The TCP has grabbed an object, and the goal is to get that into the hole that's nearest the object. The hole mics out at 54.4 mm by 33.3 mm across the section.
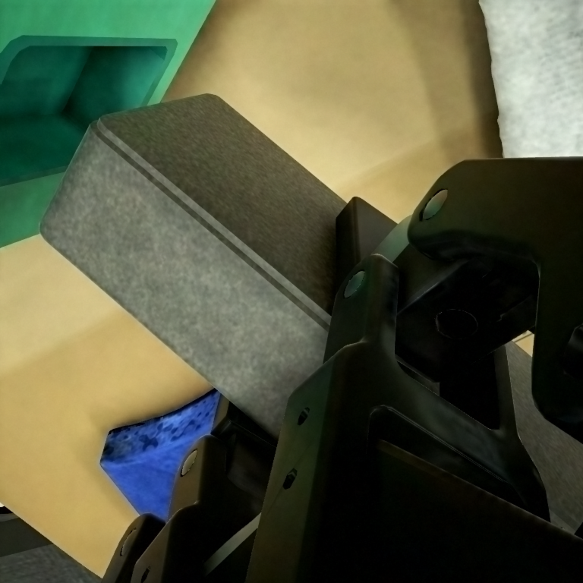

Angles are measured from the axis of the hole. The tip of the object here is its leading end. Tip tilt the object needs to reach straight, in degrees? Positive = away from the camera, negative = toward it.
+1.7°
